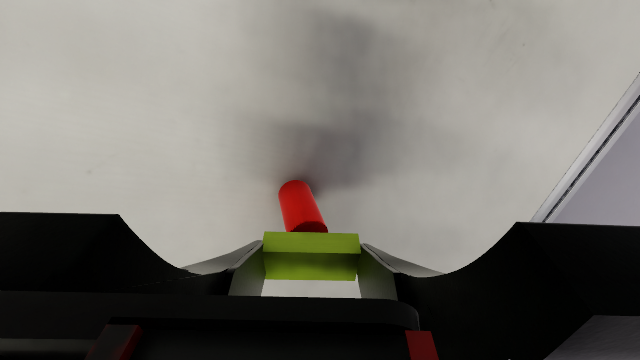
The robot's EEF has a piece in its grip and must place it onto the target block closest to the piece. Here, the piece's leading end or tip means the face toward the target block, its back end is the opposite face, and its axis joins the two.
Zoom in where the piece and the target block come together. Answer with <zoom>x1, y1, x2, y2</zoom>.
<zoom>230, 200, 360, 330</zoom>
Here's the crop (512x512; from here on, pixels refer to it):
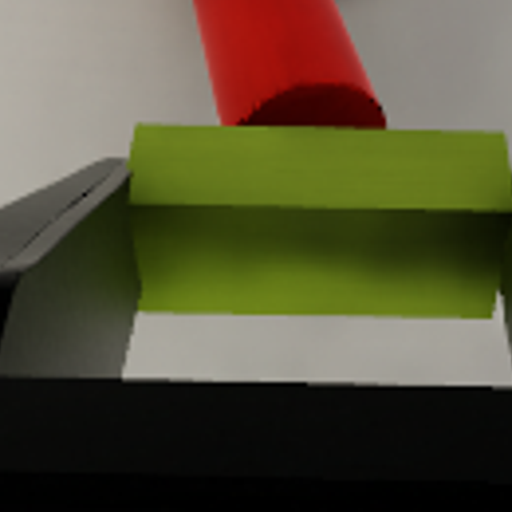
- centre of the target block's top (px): (309, 148)
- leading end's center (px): (319, 184)
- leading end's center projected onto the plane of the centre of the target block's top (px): (307, 148)
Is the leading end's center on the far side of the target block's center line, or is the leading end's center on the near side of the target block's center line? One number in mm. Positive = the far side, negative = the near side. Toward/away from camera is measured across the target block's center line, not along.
-0.2
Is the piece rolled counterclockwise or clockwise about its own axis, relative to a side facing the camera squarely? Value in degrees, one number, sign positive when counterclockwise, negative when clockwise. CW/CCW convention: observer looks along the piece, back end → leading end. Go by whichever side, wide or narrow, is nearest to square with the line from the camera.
0
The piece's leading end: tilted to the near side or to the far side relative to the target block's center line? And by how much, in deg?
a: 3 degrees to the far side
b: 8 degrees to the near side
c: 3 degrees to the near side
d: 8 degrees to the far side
b
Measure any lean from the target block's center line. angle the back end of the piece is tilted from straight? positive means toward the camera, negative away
-8°
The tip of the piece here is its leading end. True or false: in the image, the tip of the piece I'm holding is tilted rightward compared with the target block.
True
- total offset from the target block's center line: 0.4 mm
